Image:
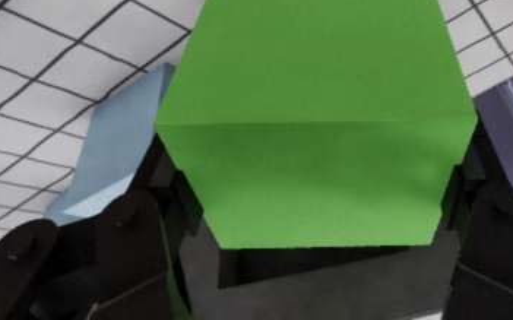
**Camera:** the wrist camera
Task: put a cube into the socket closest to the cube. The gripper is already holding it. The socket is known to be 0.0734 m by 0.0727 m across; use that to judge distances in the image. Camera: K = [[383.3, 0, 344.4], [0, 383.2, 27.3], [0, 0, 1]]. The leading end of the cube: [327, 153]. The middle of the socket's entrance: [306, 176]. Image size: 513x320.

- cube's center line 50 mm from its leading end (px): [323, 68]
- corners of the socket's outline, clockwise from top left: [225, 117], [369, 95], [410, 250], [217, 290]
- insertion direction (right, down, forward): [0.01, 0.69, 0.73]
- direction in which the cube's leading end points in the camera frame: [0.00, 0.76, 0.65]
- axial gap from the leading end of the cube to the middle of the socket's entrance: 22 mm
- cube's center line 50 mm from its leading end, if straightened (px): [320, 80]
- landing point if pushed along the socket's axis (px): [329, 175]

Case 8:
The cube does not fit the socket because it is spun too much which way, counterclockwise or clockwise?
clockwise

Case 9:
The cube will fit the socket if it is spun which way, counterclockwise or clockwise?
counterclockwise

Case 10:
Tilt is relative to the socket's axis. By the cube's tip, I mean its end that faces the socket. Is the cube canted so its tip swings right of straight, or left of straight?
Left

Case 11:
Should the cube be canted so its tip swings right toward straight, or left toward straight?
Right

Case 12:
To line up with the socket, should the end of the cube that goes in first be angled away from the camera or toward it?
away

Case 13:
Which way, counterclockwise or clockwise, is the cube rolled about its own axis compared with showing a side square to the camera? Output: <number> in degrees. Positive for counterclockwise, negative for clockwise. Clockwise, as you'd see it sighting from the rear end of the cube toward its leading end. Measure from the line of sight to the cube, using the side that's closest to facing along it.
-3
